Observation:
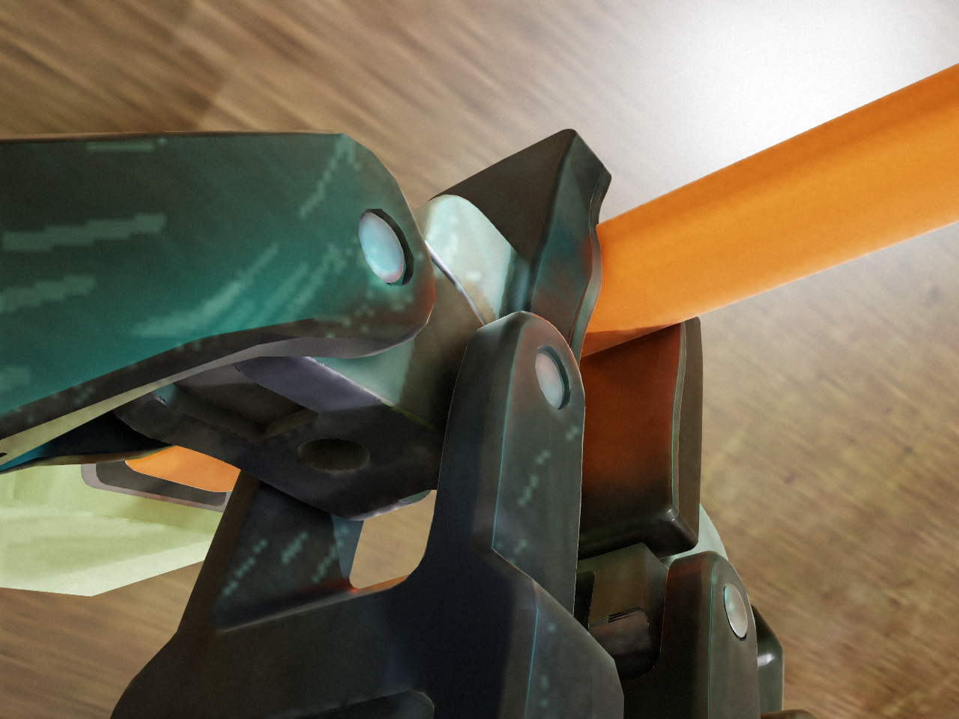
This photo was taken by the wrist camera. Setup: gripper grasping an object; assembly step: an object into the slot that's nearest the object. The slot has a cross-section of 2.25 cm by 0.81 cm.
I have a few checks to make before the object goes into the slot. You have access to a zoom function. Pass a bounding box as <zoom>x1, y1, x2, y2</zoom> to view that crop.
<zoom>0, 320, 270, 590</zoom>
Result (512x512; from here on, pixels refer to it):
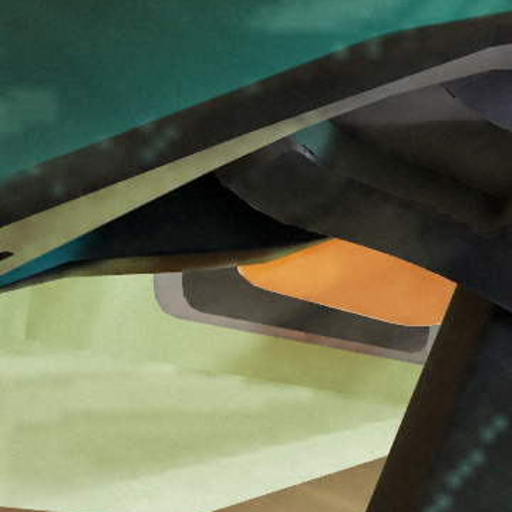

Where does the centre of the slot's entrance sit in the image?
(313, 284)

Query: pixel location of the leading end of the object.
(325, 276)

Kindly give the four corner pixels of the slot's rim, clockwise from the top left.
(188, 205), (431, 263), (428, 356), (179, 308)

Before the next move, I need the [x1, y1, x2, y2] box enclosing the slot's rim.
[179, 205, 431, 356]

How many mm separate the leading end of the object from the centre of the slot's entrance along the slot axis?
2 mm

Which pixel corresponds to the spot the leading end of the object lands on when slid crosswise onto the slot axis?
(326, 279)

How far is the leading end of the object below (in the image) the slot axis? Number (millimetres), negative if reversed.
0

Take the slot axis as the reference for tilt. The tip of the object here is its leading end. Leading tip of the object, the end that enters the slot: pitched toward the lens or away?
Toward the lens

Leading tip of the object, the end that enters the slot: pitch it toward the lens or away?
Away

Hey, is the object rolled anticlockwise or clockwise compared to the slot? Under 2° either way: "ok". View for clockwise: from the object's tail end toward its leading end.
ok

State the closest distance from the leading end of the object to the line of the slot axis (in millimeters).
0 mm
